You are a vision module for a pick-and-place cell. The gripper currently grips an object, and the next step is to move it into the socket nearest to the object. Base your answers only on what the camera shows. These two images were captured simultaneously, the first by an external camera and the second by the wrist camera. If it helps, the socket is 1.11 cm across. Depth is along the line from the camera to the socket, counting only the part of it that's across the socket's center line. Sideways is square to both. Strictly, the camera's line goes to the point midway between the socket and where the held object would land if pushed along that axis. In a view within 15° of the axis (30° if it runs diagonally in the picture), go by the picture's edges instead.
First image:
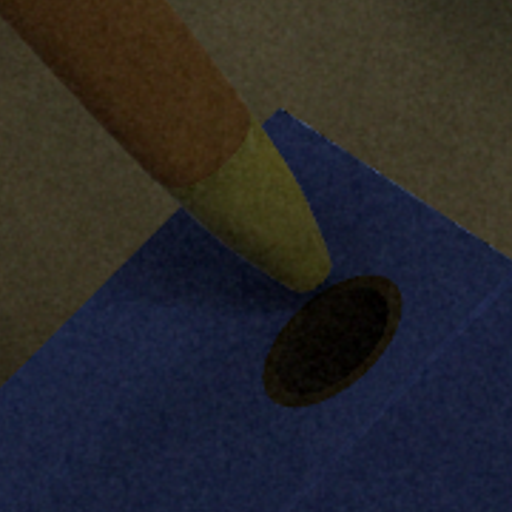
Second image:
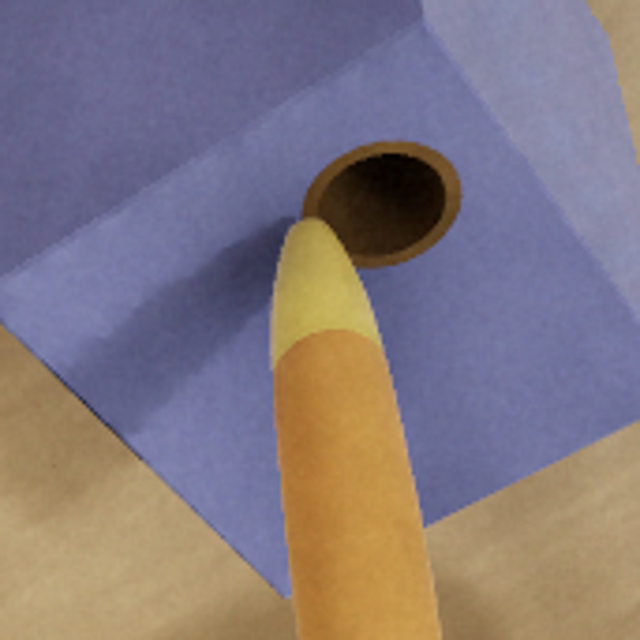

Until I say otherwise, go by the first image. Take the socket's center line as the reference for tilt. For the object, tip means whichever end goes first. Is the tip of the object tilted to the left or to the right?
The tip is tilted to the left.
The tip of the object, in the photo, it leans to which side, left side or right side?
left
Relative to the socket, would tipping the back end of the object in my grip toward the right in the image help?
No
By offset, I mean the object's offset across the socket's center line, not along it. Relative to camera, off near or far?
Far
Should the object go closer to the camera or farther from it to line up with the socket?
Closer
